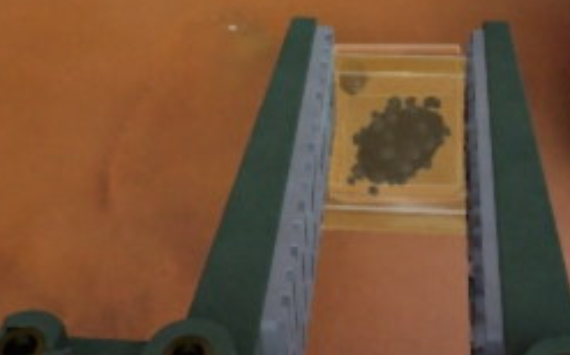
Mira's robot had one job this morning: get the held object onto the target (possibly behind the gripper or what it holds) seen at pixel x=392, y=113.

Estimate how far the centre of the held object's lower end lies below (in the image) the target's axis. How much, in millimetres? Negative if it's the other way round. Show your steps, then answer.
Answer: Lower end at (399, 150), target at (392, 113)
Gap along the axis ≈ 17.5 mm
Pushed straight on, it lands at (406, 168)
Its miss has a component of 55.5 px down in the image
Scale that way ≈ 4.62 px/mm
Offset = 55.5 / 4.62 = 12.0 mm
=> 12.0

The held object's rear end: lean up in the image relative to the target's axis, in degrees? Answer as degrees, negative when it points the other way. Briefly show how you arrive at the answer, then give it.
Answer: Lower end at (399, 150)
10 mm back along its center line: (398, 137)
If it were straight, that would be at (395, 139)
The difference has a component of 1.2 px up in the image
At about 5.29 px/mm, that's 1.2 / 5.29 = 0.2 mm
Its rear end leans asin(0.2 / 10) = 1° that way, so its lower end points down in the image
=> 1

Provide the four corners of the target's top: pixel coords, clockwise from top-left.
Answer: (328, 43), (461, 43), (461, 189), (321, 186)

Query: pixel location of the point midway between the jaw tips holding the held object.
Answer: (399, 80)

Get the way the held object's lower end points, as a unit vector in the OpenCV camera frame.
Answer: [0.08, 0.42, 0.90]

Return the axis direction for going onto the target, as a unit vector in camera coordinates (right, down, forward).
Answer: [0.13, 0.40, 0.91]

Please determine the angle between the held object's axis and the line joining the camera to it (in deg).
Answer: 14
